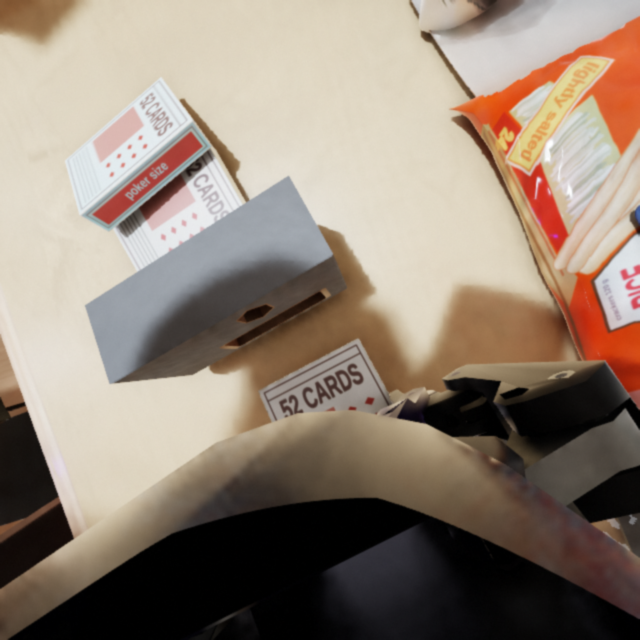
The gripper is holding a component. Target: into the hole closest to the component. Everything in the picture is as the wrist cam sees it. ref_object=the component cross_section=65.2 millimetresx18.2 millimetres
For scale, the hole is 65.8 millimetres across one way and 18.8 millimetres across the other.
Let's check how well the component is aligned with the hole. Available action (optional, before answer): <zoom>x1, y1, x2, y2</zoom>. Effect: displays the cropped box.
<zoom>150, 230, 370, 450</zoom>
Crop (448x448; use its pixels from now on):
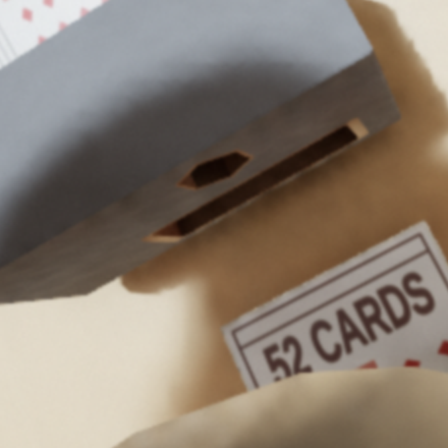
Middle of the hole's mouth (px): [258, 185]
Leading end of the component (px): [325, 273]
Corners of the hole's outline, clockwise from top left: [150, 235], [346, 124], [358, 138], [182, 237]
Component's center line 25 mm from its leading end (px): [364, 352]
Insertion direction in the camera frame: [-0.45, -0.87, 0.21]
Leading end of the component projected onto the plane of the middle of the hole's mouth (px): [278, 178]
